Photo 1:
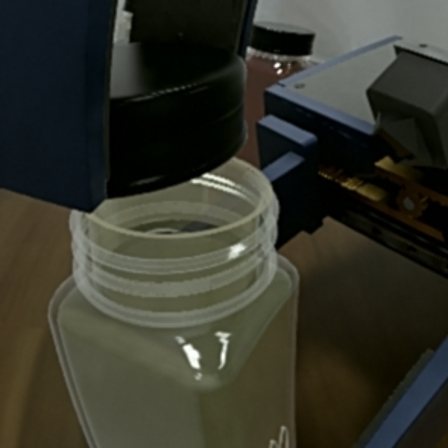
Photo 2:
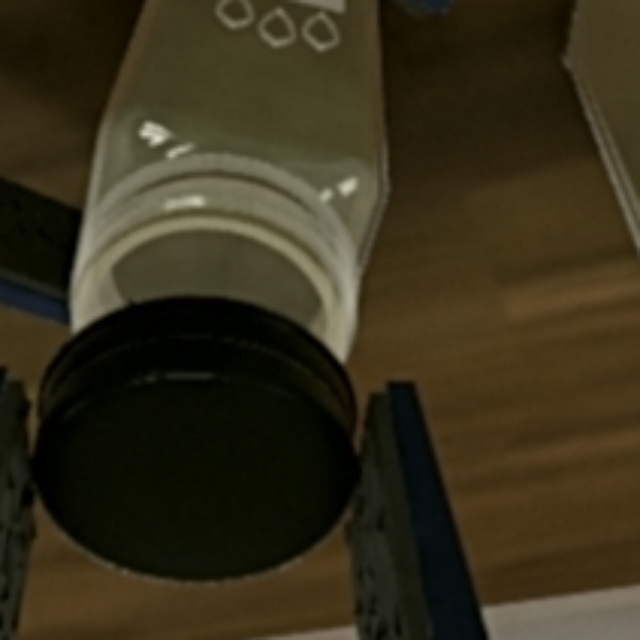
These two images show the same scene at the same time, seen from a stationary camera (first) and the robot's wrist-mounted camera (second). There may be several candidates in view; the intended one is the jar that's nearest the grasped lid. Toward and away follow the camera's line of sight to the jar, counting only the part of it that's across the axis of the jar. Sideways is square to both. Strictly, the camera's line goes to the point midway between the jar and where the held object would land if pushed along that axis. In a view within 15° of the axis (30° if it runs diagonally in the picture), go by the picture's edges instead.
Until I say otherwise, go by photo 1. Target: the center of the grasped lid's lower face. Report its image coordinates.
(132, 142)
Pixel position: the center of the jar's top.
(174, 184)
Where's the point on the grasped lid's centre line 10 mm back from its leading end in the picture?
(130, 81)
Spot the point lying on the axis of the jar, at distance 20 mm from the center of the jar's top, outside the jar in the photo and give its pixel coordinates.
(184, 60)
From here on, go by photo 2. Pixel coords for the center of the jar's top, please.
(209, 335)
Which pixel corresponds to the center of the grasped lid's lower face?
(198, 415)
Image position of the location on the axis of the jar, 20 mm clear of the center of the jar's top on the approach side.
(193, 436)
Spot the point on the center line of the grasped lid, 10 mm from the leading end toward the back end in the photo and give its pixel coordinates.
(195, 472)
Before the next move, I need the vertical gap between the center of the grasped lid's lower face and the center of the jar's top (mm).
5
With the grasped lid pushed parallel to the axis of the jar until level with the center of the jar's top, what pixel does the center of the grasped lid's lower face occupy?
(202, 389)
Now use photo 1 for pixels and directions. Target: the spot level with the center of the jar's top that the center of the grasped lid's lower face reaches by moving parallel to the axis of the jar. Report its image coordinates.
(132, 173)
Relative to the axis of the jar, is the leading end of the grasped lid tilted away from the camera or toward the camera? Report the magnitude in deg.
0.9 deg away
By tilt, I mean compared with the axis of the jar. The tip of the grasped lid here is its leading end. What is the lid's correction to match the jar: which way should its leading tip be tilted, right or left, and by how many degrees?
Left, 6.2 degrees
